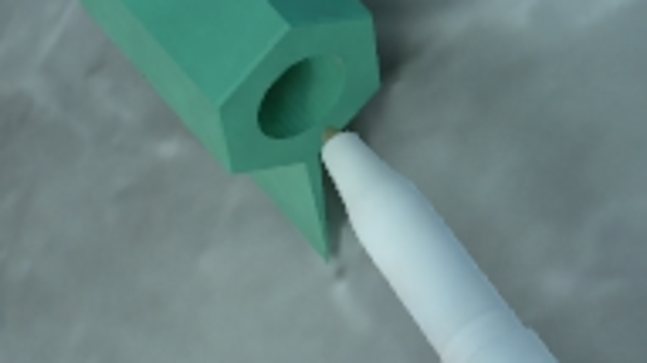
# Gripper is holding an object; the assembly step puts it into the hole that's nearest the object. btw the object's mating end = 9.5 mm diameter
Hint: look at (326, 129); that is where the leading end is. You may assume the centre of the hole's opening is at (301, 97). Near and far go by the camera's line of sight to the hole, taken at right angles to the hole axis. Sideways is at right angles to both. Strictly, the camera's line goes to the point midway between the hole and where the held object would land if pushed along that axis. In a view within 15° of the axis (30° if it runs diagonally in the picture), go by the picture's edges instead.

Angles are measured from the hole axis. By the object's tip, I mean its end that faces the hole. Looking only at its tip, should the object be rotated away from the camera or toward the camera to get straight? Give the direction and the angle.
Away from the camera, 5°

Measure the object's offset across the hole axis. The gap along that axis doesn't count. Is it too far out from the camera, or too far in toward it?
Too far out from the camera, 2.6 mm.

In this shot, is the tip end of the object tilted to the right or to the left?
It's tilted to the right.

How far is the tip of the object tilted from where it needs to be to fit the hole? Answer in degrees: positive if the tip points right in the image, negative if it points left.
+6°

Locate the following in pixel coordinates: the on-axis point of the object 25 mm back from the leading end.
(455, 305)

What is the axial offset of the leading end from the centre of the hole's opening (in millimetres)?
3.3 mm

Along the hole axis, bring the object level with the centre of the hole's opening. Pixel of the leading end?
(308, 109)

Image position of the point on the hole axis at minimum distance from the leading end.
(319, 116)
